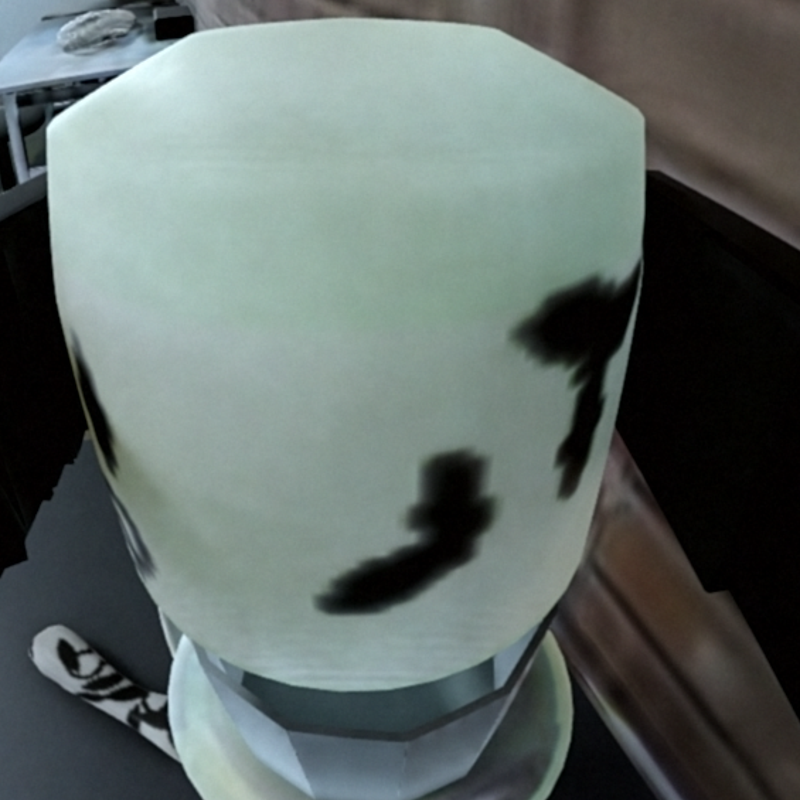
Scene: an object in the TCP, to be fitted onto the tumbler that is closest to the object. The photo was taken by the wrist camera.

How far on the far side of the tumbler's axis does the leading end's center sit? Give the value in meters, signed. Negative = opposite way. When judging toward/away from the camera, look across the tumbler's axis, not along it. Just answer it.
0.0051
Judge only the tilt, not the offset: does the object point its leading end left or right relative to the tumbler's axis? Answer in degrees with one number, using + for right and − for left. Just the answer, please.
1
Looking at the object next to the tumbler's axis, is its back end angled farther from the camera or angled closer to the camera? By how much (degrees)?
farther, 6°
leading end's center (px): [356, 486]
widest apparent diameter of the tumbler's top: 380 px
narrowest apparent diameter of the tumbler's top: 312 px
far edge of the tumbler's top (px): [363, 428]
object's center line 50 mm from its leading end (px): [345, 131]
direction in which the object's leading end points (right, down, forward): [-0.01, 0.92, 0.39]
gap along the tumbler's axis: 0.0126 m
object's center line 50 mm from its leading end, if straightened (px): [352, 146]
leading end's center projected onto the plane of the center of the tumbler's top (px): [357, 535]
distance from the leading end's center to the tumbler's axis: 0.0053 m
